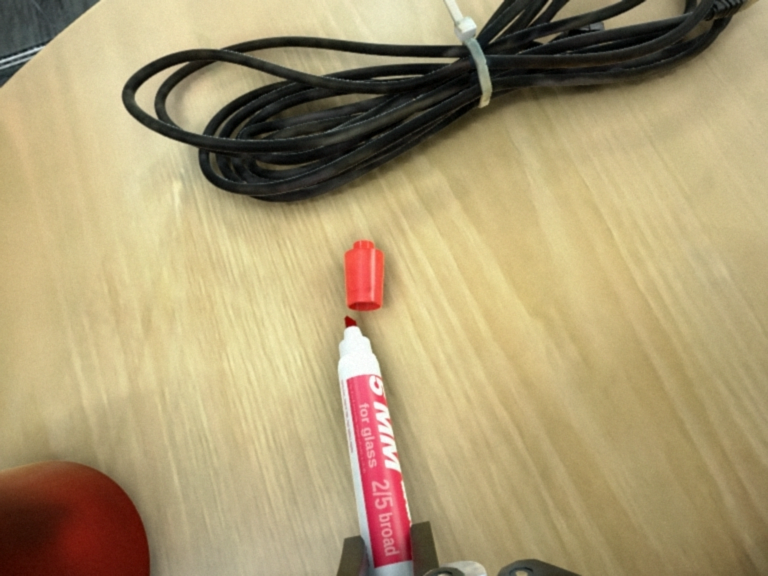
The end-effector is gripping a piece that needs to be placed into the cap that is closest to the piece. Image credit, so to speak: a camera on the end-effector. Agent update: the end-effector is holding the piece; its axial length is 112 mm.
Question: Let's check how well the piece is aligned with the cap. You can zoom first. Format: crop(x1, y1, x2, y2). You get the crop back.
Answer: crop(290, 260, 400, 370)
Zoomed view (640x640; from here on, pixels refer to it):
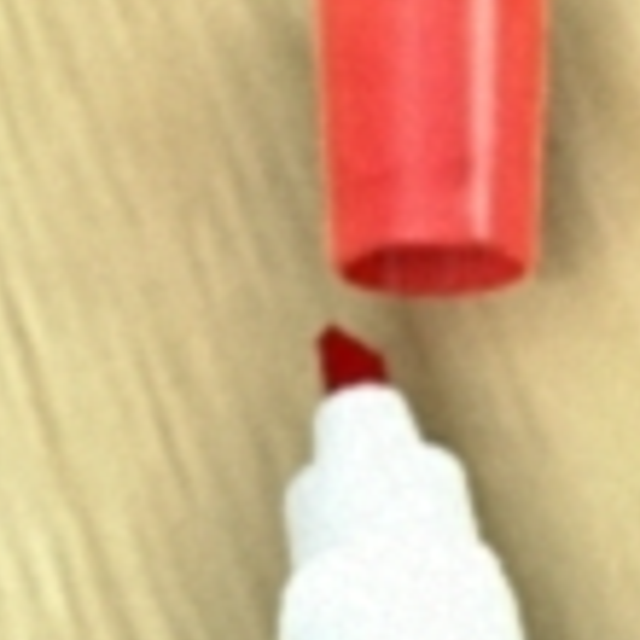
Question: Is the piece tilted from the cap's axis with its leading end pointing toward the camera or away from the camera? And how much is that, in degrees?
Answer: Away, 16°
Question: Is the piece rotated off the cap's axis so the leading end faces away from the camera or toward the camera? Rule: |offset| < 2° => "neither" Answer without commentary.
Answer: Away
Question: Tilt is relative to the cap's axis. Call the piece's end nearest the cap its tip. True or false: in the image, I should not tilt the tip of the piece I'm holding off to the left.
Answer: True
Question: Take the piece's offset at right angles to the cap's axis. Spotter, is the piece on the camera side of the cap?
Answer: No
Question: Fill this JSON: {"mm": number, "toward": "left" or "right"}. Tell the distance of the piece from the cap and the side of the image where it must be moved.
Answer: {"mm": 7.0, "toward": "right"}
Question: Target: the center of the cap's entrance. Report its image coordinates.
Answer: x=432, y=269
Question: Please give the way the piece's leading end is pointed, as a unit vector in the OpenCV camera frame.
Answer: [-0.19, -0.81, 0.55]
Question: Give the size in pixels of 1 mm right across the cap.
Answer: 13.7
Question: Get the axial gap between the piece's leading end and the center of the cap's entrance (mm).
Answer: 3.7 mm
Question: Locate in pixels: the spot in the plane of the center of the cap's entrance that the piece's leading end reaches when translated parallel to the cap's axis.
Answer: x=337, y=285
